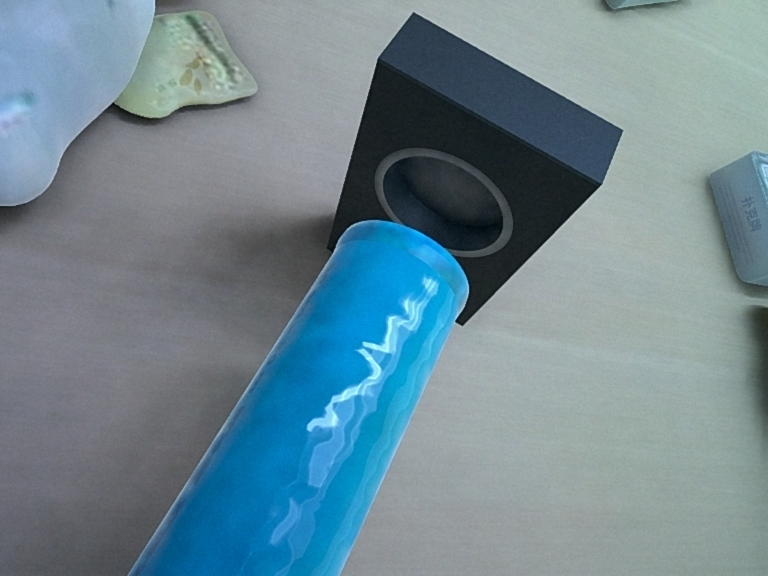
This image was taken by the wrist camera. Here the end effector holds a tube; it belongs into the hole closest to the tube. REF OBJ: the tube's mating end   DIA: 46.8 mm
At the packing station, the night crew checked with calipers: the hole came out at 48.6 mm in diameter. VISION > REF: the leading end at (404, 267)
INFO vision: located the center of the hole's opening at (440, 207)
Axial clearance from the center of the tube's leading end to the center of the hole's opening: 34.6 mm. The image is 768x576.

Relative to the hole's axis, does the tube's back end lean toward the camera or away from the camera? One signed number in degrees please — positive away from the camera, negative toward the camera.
-2

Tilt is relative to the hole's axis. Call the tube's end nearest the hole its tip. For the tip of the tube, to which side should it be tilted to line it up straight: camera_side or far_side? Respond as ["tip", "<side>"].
["tip", "camera_side"]

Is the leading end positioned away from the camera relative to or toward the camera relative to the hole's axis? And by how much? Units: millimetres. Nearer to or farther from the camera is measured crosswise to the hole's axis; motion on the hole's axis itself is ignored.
Toward, 7.3 mm

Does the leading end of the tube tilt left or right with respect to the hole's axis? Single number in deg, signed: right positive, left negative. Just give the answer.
-1

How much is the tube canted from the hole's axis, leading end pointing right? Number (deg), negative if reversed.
-1

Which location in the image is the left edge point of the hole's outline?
(384, 175)

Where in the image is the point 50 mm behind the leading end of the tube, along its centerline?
(335, 394)

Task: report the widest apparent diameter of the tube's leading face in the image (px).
139 px

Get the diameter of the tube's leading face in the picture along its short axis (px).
75 px

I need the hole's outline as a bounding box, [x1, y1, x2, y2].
[382, 156, 502, 251]

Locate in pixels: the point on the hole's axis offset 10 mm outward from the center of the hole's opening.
(430, 226)

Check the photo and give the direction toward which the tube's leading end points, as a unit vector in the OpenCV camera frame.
[0.42, -0.76, 0.50]

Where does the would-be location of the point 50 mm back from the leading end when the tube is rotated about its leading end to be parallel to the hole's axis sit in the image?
(331, 394)

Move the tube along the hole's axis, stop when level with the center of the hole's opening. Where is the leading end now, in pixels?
(445, 195)
